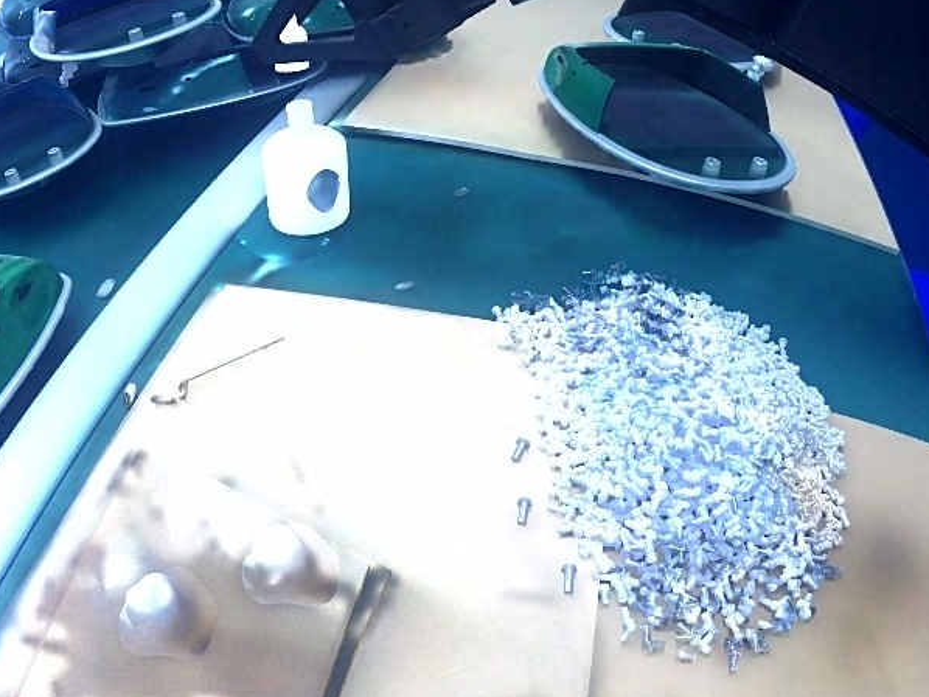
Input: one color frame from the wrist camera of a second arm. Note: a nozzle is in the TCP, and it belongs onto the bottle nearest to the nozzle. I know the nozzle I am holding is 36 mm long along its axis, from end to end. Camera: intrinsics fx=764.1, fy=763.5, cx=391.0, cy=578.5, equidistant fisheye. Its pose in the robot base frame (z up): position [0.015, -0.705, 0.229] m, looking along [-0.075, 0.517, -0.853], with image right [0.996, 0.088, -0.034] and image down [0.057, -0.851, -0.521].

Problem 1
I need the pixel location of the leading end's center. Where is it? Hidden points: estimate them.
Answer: (292, 67)
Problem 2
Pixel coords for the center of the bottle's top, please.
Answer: (298, 104)
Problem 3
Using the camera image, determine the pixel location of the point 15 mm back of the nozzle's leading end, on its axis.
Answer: (289, 40)
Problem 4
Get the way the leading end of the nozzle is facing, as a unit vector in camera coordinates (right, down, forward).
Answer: [0.02, 0.59, 0.81]
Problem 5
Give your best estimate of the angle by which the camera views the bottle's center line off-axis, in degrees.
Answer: 68 deg
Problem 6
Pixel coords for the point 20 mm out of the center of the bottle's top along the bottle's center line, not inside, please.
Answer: (294, 70)
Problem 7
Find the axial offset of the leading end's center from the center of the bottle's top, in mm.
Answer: 22 mm
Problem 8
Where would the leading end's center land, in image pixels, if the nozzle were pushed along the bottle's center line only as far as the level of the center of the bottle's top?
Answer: (296, 105)
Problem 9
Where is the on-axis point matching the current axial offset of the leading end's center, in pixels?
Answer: (294, 65)
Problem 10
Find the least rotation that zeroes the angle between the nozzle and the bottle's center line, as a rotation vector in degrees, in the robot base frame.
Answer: [5, 0, 0]
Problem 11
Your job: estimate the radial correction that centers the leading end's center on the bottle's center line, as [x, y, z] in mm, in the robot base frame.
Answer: [0.8, 2.2, 0.0]
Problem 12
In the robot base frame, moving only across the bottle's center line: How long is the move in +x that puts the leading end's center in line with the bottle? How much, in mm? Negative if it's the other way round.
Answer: 1
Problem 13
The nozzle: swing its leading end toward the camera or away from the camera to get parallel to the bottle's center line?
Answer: away
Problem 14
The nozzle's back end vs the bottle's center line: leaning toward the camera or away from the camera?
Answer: away
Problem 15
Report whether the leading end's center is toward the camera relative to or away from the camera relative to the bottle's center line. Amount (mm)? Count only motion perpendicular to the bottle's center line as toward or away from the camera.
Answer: Unclear from this view: somewhere between 4 mm toward and 6 mm away. A closer look or another angle would help.
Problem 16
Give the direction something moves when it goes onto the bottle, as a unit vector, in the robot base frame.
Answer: [0.00, 0.00, -1.00]
